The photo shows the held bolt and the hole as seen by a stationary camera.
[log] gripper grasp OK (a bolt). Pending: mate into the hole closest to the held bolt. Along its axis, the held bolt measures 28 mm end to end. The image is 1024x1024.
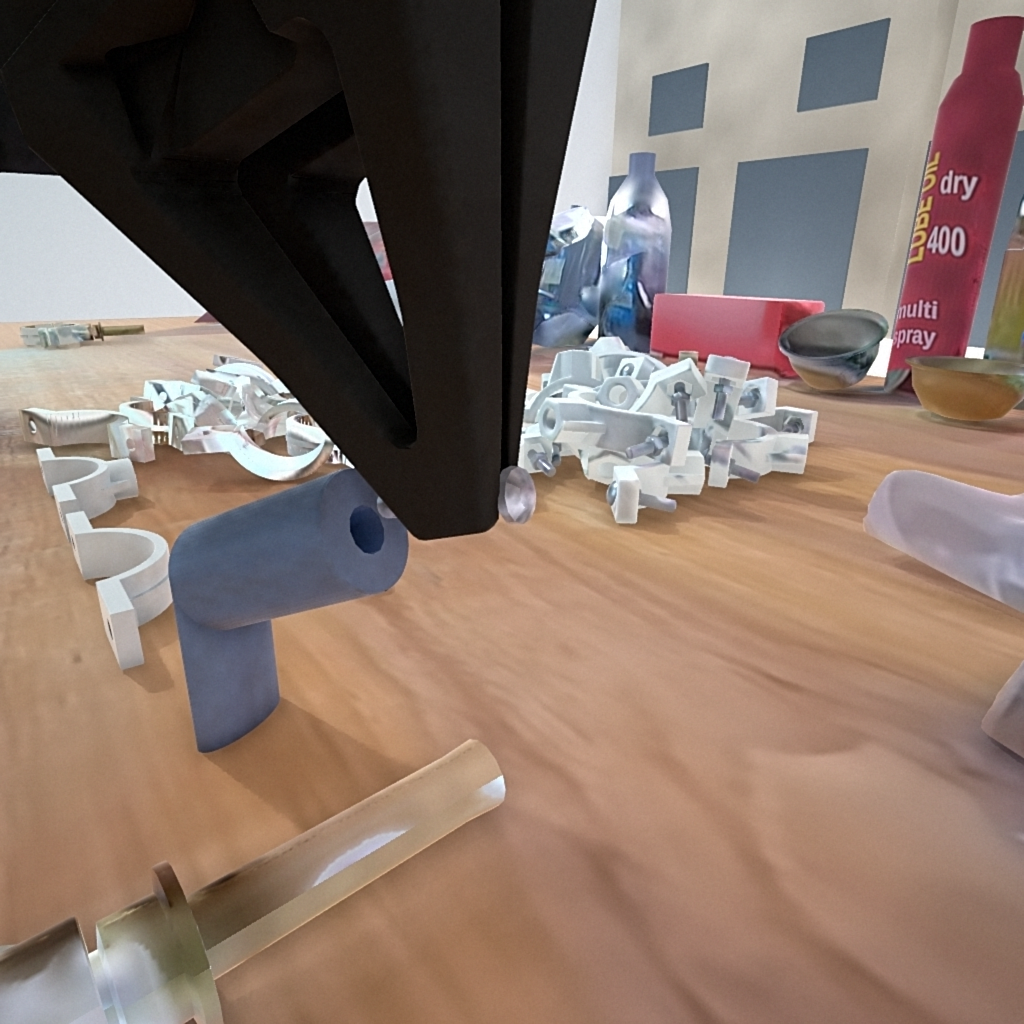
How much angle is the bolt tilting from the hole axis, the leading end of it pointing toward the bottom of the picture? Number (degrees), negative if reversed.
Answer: -10
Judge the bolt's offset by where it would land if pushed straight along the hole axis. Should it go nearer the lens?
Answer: No
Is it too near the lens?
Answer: Yes
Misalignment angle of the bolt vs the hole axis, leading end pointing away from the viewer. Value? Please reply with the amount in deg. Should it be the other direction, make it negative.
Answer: 6
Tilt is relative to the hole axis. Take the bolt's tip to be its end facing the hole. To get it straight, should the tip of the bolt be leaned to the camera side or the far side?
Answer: Lean it 6° to the camera side.
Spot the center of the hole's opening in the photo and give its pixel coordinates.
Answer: (367, 529)
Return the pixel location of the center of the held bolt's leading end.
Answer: (386, 504)
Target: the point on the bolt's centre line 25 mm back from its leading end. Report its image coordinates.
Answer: (511, 496)
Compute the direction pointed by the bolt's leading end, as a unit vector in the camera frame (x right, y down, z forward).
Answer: [-0.83, 0.04, 0.55]
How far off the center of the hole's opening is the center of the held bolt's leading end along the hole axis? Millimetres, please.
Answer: 9 mm
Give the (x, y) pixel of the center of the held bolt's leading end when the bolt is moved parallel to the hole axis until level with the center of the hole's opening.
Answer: (349, 516)
